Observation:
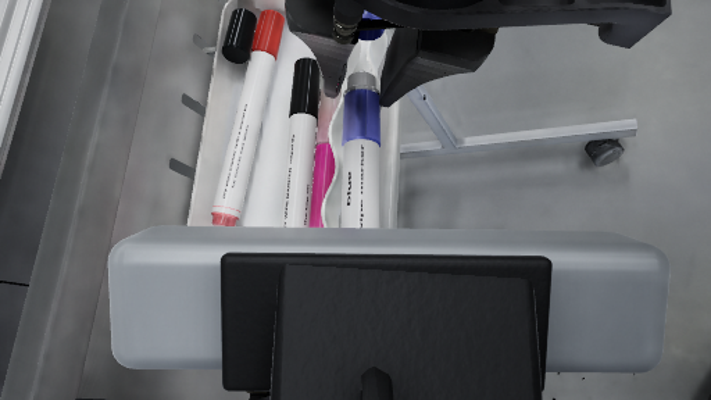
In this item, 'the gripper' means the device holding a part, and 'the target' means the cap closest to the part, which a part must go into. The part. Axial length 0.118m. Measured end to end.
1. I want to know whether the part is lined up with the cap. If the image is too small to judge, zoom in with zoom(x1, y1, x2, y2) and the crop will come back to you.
zoom(290, 0, 480, 190)
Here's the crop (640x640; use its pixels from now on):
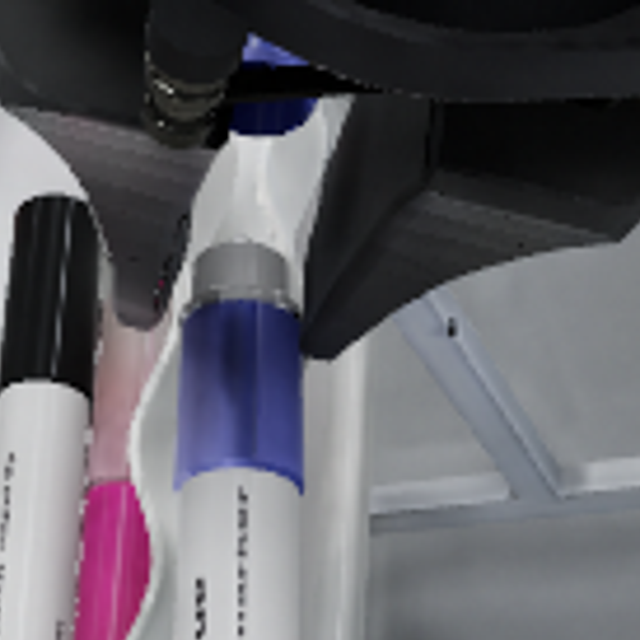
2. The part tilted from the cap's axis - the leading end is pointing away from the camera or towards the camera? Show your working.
Leading end at (241, 236)
50 mm back along its center line: (236, 571)
If it were straight, that would be at (204, 549)
The difference has a component of 22.1 px away from the camera
At about 3.72 px/mm, that's 22.1 / 3.72 = 5.9 mm
Its rear end leans asin(5.9 / 50) = 7° that way, so its leading end points towards the camera
=> towards
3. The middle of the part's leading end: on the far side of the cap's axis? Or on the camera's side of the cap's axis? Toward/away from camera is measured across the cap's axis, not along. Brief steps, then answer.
Leading end at (241, 236), cap at (256, 100)
Gap along the axis ≈ 22.0 mm
Pushed straight in, it lands at (255, 115)
Its miss has a component of 15.8 px away from the camera
Scale that way ≈ 5.01 px/mm
Offset = 15.8 / 5.01 = 3.2 mm
=> far side
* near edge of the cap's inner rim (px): (260, 61)
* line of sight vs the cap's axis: 47 degrees
